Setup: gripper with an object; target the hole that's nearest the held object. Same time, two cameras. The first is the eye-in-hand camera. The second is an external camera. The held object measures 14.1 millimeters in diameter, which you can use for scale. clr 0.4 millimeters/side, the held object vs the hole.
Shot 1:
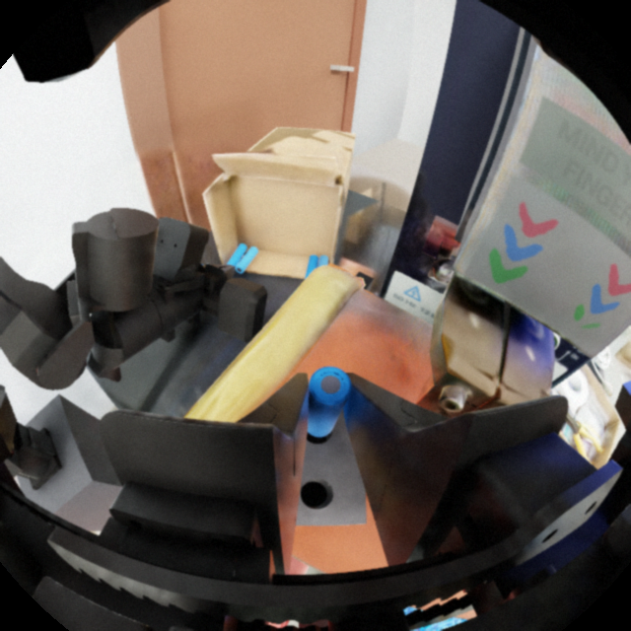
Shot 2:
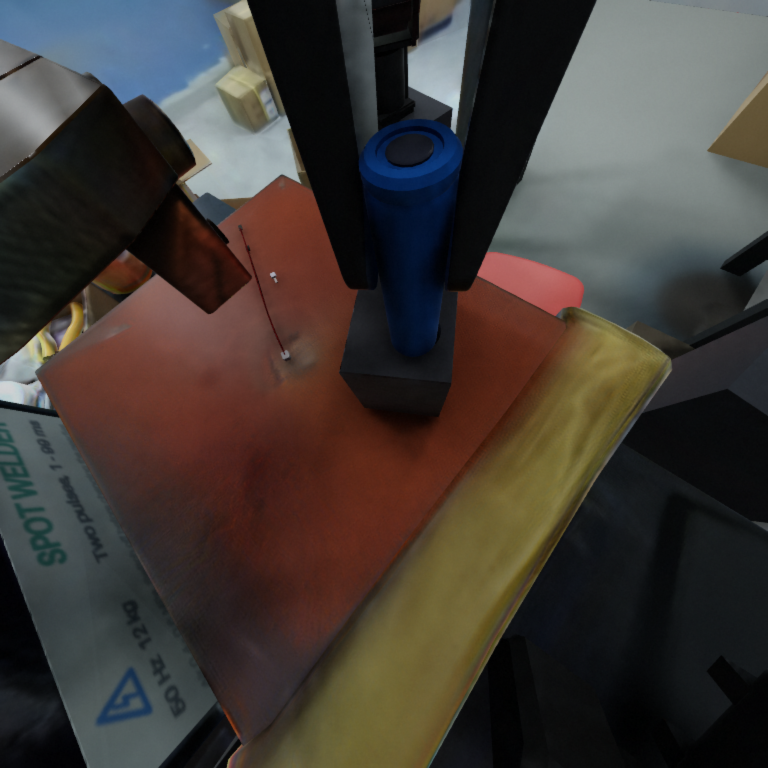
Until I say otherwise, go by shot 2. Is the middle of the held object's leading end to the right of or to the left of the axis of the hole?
Left
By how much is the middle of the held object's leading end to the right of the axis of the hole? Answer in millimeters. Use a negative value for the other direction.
-1
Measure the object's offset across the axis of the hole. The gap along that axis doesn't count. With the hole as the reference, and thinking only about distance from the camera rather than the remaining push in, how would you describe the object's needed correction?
Further from the camera
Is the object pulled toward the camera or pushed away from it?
pulled
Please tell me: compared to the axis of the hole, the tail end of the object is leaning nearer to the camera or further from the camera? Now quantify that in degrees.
0°
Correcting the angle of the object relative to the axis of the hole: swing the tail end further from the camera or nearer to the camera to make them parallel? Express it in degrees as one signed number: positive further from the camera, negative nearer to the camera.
0
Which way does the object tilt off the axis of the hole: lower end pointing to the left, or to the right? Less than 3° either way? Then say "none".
none
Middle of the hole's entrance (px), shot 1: (317, 429)
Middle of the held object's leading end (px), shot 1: (319, 423)
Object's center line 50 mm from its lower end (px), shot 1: (330, 384)
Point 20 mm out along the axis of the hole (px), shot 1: (320, 418)
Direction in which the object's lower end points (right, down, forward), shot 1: [-0.06, 0.61, 0.79]
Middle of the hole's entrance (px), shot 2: (417, 330)
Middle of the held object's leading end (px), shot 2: (413, 337)
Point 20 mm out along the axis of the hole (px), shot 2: (417, 287)
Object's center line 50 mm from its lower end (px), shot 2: (409, 147)
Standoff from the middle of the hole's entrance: 0 mm
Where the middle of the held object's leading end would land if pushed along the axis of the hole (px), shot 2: (413, 338)
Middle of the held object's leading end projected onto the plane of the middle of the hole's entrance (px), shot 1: (319, 423)
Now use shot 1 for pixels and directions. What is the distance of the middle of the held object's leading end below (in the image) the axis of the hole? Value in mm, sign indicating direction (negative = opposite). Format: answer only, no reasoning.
-3
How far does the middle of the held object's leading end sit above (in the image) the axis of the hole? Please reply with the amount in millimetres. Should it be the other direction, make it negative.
3
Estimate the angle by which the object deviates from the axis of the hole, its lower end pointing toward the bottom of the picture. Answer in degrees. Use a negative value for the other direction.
0
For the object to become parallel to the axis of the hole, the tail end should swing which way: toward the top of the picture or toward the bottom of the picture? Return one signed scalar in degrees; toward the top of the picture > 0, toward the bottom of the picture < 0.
0
